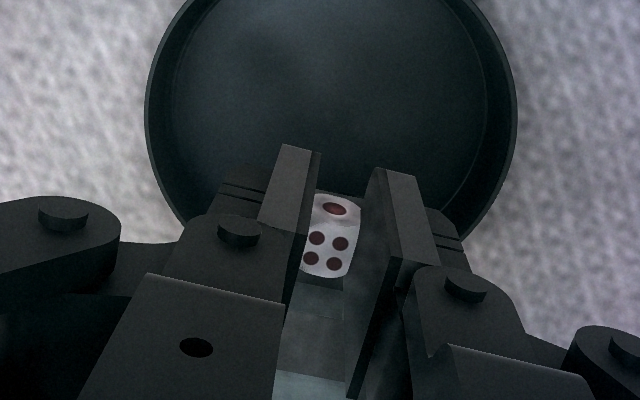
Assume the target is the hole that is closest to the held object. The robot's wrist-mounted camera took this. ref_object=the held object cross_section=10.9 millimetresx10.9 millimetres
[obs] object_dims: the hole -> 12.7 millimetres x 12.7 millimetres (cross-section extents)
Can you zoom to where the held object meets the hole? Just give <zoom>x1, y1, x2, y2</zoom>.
<zoom>180, 160, 360, 340</zoom>
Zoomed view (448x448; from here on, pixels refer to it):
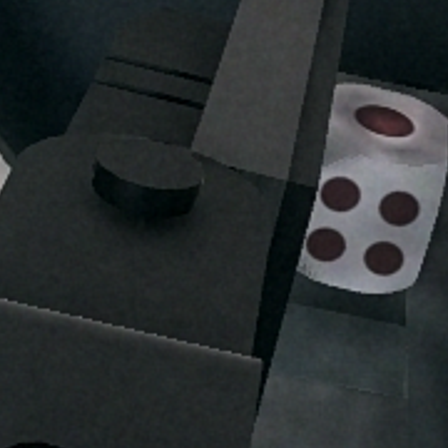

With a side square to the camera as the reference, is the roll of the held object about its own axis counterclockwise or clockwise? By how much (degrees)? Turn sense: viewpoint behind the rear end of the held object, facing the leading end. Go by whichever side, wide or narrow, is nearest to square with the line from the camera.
counterclockwise, 6°

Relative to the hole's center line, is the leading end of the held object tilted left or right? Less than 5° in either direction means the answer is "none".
none

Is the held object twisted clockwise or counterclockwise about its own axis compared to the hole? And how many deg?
clockwise, 1°

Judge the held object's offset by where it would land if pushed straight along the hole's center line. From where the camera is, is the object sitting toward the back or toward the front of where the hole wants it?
back

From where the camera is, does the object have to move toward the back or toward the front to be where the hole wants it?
front

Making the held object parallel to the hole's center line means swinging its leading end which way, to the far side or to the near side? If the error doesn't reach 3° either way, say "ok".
far side

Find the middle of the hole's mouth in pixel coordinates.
(336, 315)

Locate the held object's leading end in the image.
(346, 250)

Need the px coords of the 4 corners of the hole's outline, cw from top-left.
(260, 235), (427, 269), (418, 401), (238, 365)

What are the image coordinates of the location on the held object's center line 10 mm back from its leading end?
(381, 132)

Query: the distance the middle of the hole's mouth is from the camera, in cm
13.4 cm

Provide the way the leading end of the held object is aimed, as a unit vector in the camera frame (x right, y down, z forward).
[-0.24, 0.86, 0.45]

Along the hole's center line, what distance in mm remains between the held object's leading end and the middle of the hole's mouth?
3.2 mm

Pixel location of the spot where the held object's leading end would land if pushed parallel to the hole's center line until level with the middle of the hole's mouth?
(337, 280)
